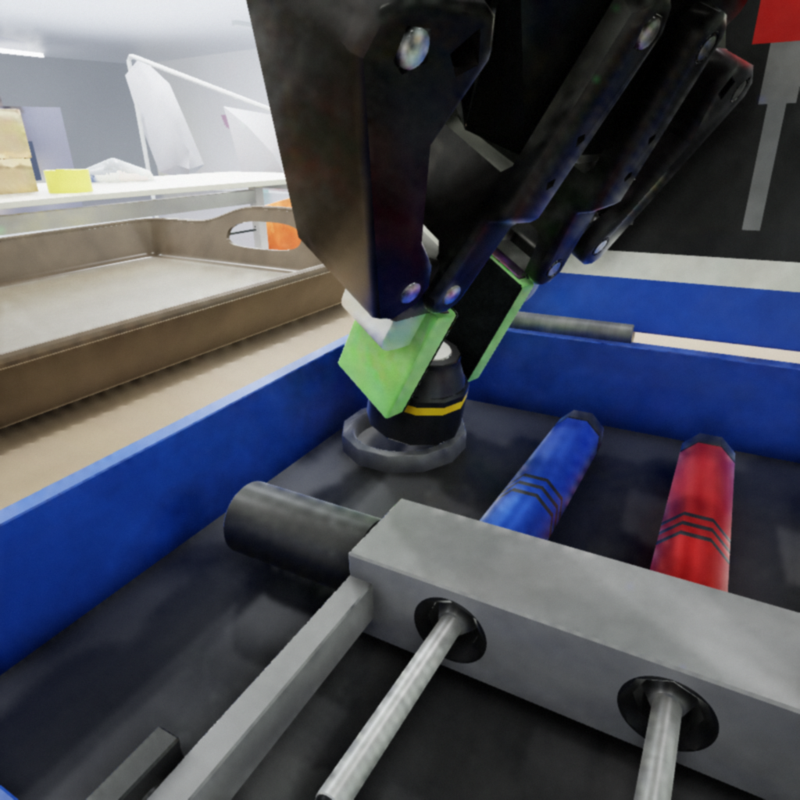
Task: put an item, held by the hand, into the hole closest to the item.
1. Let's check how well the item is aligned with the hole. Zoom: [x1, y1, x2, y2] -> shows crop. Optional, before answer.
[290, 330, 510, 550]
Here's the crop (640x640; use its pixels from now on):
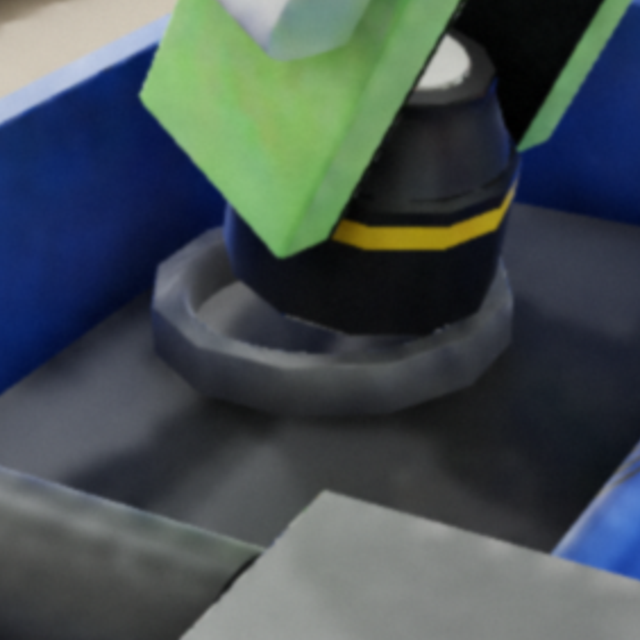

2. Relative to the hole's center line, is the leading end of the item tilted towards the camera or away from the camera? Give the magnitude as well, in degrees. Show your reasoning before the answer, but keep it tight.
If it were straight, the item would be seen about 64° from end-on
It's seen about 57° from end-on
Its top leans 64 - 57 = 7° towards the camera, so its leading end points away from the camera
So: 7° away

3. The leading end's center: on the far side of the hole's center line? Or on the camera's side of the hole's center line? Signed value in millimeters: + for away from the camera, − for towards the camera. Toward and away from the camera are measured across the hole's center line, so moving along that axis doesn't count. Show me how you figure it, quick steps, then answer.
Leading end at (358, 261), hole at (330, 279)
Gap along the axis ≈ 3.7 mm
Pushed straight in, it lands at (358, 292)
Its miss has a component of 13.0 px towards the camera
Scale that way ≈ 4.21 px/mm
Offset = 13.0 / 4.21 = 3.1 mm
So: -3.1

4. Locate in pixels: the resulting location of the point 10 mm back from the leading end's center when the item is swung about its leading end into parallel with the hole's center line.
(357, 173)
